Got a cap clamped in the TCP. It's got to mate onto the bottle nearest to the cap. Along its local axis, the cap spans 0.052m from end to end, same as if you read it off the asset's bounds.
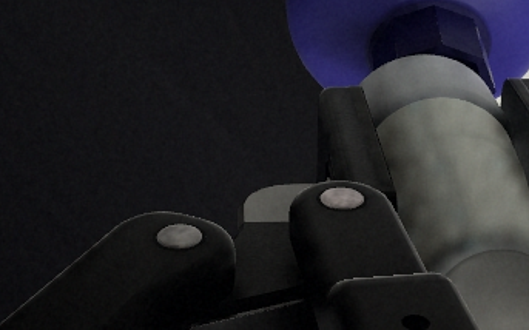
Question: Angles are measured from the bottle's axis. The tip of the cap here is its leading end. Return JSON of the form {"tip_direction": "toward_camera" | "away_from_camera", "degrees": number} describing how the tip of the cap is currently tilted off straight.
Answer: {"tip_direction": "away_from_camera", "degrees": 17.6}
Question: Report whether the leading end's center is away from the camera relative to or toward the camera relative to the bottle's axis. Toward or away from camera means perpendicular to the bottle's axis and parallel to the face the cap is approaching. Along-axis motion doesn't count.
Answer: Toward
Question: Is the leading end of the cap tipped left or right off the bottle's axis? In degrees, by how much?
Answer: 6.3° left
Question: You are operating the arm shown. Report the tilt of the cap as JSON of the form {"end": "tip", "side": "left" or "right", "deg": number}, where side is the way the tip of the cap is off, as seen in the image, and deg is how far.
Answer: {"end": "tip", "side": "left", "deg": 6.3}
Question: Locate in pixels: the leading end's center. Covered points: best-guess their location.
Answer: (418, 127)
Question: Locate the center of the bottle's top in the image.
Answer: (436, 90)
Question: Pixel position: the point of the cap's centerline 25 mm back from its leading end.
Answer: (450, 200)
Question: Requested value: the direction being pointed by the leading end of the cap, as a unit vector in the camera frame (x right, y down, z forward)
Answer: [-0.03, -0.32, 0.95]
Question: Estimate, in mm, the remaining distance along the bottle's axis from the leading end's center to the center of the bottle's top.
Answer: 10.5 mm
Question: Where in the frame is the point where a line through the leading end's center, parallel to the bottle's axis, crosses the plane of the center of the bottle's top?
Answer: (411, 84)
